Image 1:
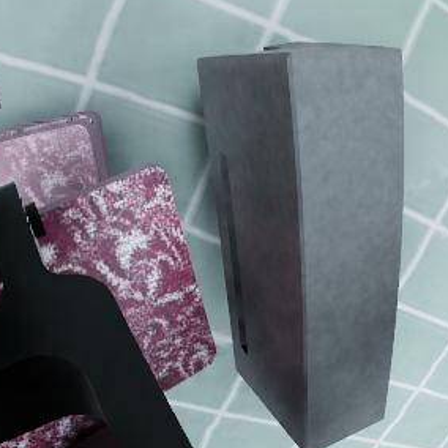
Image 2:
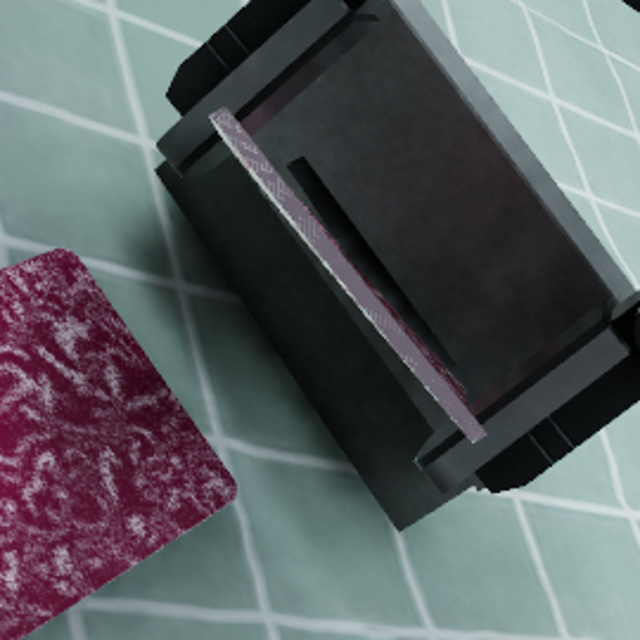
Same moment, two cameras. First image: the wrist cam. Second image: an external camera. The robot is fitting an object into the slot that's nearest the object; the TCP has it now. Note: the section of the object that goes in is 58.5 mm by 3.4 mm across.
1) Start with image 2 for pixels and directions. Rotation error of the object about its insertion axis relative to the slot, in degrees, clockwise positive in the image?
-4

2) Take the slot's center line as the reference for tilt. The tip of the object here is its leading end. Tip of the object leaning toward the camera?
No

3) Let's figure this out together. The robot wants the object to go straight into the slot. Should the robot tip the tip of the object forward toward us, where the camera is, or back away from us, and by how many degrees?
Forward toward us, 16 degrees.

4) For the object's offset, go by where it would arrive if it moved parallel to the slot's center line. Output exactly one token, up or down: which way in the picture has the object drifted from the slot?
up
